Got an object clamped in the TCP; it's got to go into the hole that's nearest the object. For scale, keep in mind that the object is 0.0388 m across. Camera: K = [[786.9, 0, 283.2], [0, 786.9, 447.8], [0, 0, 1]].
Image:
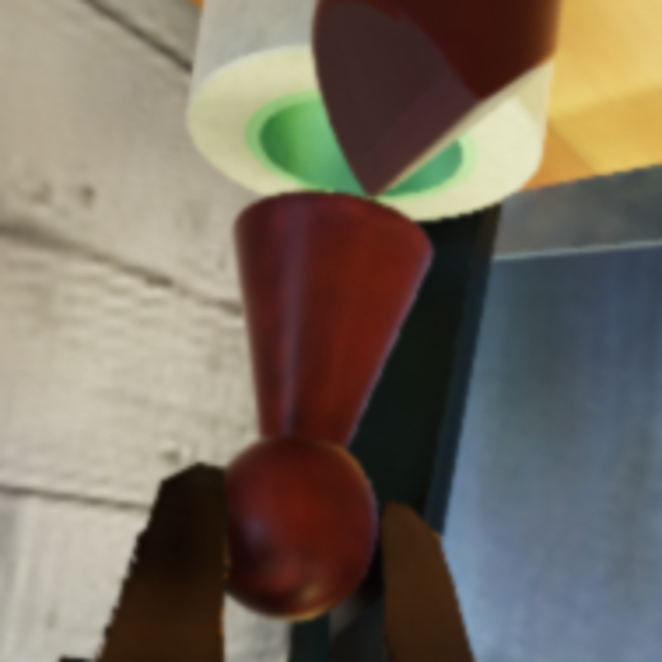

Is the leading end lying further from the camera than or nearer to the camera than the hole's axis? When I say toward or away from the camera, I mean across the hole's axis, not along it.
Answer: Nearer
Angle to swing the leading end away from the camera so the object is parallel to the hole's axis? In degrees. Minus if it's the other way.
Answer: -8
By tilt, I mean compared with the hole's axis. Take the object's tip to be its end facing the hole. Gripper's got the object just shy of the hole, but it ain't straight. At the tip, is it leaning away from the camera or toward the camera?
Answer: Away
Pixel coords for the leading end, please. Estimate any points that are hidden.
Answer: [331, 243]
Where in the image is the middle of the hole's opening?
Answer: [359, 152]
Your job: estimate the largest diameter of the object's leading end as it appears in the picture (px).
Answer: 201 px
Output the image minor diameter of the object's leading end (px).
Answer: 96 px
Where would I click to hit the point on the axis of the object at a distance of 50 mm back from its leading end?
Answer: [295, 495]
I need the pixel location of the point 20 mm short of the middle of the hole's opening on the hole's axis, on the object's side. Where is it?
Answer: [346, 248]
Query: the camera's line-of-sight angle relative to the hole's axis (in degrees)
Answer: 64°
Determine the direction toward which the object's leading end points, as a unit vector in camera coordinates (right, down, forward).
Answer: [0.14, -0.97, 0.22]
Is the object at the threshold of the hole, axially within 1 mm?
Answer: No
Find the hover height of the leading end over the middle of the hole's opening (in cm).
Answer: 2.12 cm
